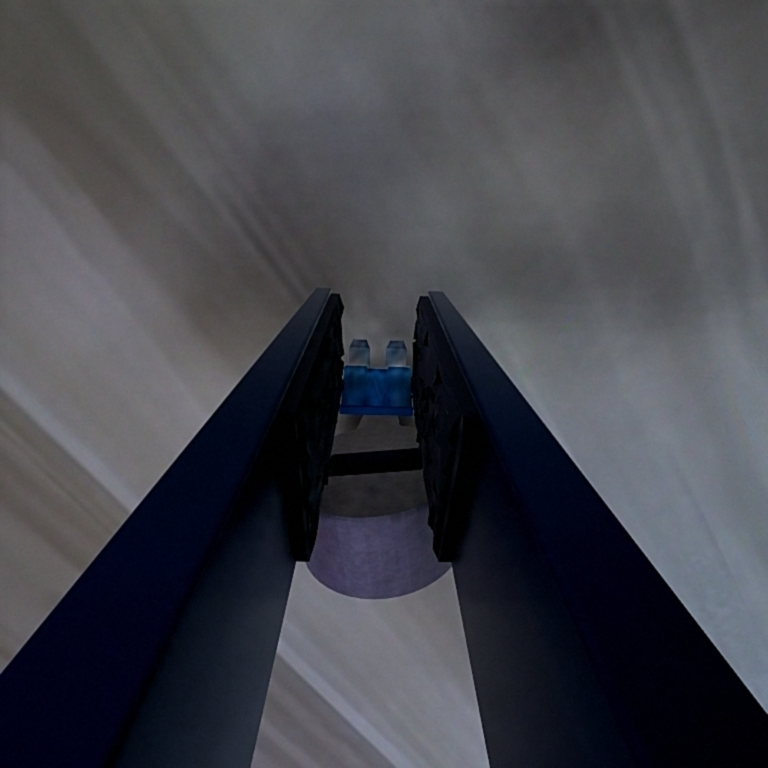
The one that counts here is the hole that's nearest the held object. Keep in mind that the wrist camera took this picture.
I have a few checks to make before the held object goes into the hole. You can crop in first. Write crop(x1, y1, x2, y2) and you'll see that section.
crop(250, 310, 470, 530)
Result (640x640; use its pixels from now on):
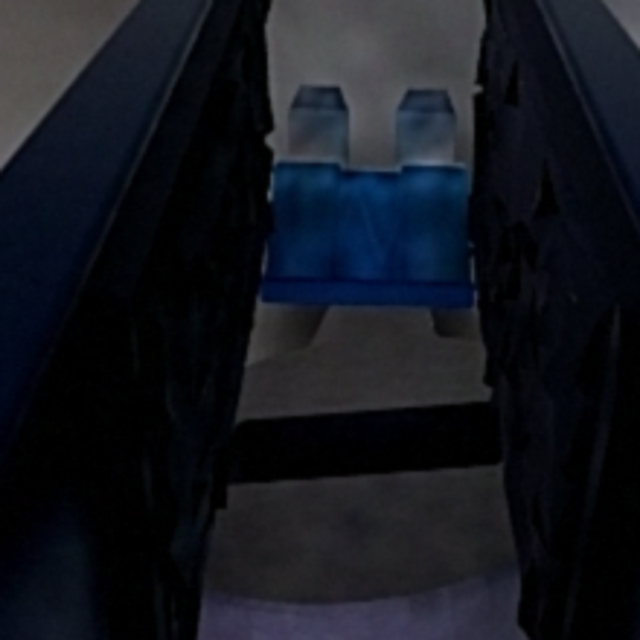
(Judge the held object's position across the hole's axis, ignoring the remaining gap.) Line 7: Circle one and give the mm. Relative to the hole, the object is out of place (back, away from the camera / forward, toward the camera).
Back, away from the camera, 3.4 mm
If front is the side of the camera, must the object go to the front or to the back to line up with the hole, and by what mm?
To the front, 3.4 mm.
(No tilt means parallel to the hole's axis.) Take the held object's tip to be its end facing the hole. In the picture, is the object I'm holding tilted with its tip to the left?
Yes
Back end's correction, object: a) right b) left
b
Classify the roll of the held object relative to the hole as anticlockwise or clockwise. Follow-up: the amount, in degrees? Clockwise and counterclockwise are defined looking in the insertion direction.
anticlockwise, 2.9°
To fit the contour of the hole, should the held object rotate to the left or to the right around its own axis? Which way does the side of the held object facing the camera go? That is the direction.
left
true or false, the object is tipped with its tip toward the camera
true
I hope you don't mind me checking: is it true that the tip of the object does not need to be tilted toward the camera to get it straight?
Yes
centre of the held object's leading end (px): (367, 299)
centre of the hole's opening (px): (362, 441)
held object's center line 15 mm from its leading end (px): (372, 132)
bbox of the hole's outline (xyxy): [216, 400, 504, 485]
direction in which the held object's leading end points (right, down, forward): [-0.03, 0.99, 0.17]
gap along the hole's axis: 12.3 mm
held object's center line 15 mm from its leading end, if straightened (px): (348, 137)
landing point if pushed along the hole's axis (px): (381, 420)
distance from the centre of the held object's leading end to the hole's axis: 3.9 mm
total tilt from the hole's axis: 11.5°
